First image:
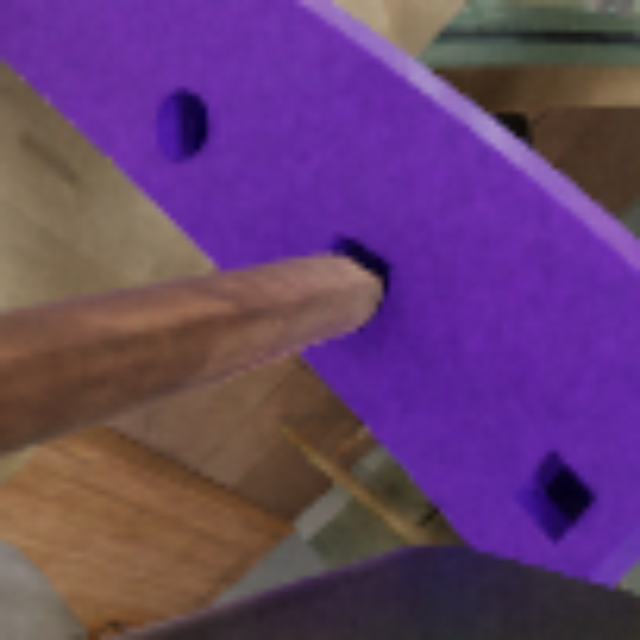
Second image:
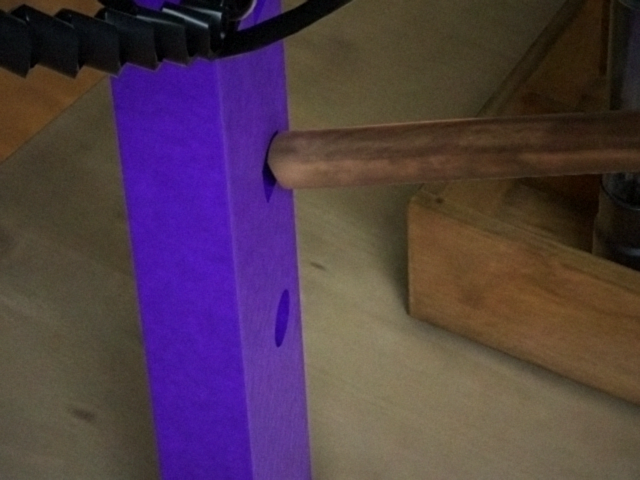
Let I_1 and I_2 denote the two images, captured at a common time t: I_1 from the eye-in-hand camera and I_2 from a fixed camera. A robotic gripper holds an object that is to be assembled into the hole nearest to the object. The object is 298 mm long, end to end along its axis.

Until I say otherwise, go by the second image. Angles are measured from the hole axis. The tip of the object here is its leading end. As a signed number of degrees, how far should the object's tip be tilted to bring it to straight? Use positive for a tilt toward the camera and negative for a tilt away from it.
+15.9°
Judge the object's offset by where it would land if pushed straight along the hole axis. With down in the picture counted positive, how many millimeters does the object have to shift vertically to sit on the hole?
2 mm
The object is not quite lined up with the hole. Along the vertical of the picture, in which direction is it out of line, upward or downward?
Upward
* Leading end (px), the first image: (346, 291)
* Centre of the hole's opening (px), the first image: (350, 282)
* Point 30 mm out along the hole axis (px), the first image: (252, 273)
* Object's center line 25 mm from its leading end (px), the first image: (302, 301)
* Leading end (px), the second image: (279, 160)
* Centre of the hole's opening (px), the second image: (271, 166)
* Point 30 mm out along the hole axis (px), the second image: (381, 181)
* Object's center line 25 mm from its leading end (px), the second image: (364, 156)
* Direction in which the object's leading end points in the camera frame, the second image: [-0.89, 0.02, 0.45]
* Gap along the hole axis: 2 mm
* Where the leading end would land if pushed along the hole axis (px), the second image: (272, 159)
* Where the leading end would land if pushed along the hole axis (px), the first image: (352, 292)
